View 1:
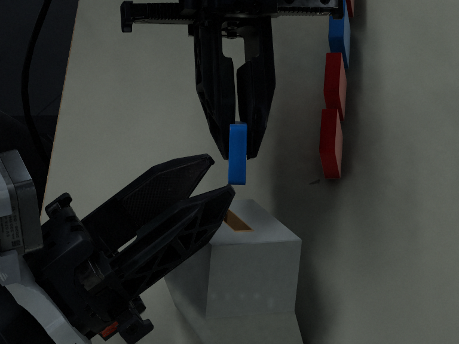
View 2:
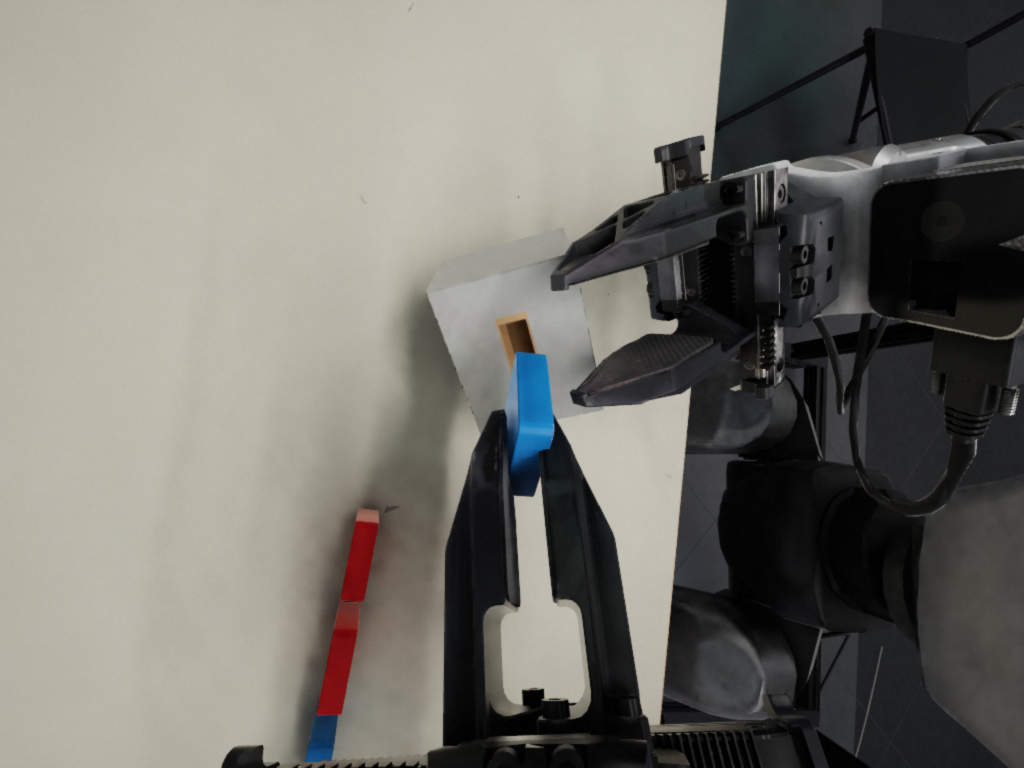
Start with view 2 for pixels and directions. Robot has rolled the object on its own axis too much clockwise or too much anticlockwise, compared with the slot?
clockwise

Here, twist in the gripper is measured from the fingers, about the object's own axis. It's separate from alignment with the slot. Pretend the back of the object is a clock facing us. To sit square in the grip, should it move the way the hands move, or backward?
It should move backward, 14°.

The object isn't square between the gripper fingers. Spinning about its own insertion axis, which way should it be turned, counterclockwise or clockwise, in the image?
counterclockwise

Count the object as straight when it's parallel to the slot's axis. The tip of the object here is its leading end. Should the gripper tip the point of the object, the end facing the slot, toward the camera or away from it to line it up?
Away from it

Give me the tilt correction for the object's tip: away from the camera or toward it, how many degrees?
Away from the camera, 12°

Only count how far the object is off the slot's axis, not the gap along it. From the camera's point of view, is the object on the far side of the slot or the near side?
The near side
